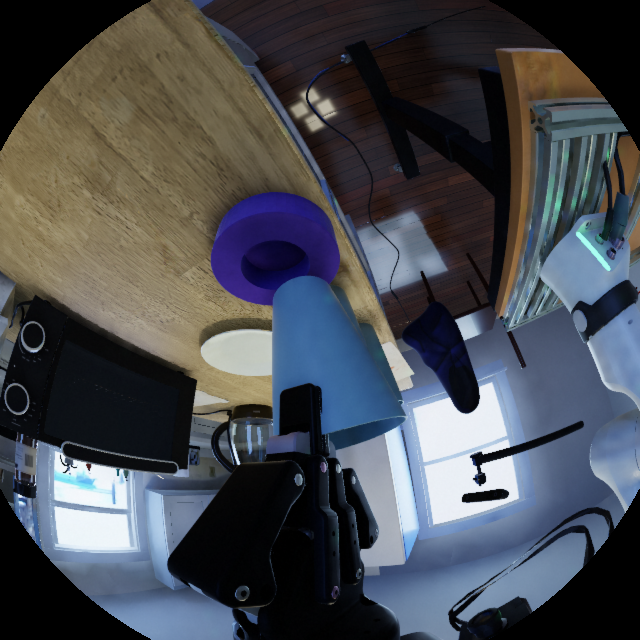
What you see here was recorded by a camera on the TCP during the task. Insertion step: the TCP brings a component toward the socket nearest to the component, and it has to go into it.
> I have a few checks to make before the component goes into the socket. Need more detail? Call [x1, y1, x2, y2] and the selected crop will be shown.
[140, 120, 470, 450]
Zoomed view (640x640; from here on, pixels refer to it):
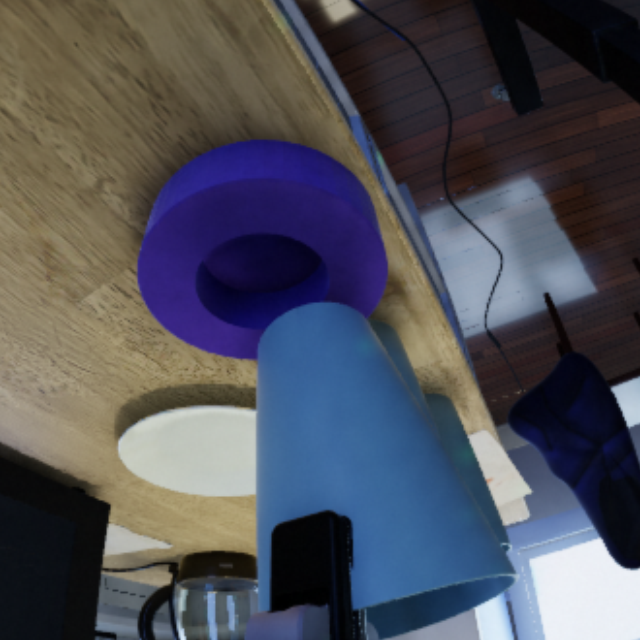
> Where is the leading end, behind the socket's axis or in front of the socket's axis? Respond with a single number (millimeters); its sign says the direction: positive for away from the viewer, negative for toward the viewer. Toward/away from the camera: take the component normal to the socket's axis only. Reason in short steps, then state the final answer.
Leading end at [314, 342], socket at [262, 286]
Gap along the axis ≈ 19.8 mm
Pushed straight in, it lands at [311, 310]
Its miss has a component of 27.3 px away from the viewer
Scale that way ≈ 1.46 px/mm
Offset = 27.3 / 1.46 = 18.7 mm
Answer: 18.7
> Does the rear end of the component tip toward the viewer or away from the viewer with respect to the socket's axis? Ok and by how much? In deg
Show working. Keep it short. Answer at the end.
If it were straight, the component would be seen about 52° from end-on
It's seen about 48° from end-on
Its rear end leans 52 - 48 = 4° toward the viewer, so its leading end points away from the viewer
Answer: toward, 4°
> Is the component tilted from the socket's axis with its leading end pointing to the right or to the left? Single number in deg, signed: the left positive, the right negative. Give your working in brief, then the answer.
Leading end at [314, 342]
50 mm back along its center line: [339, 433]
If it were straight, that would be at [323, 440]
The difference has a component of 15.4 px to the right
At about 2.49 px/mm, that's 15.4 / 2.49 = 6.2 mm
Its rear end leans asin(6.2 / 50) = 7° that way, so its leading end points to the left
Answer: 7
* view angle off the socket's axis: 45°
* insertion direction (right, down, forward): [-0.11, -0.84, 0.53]
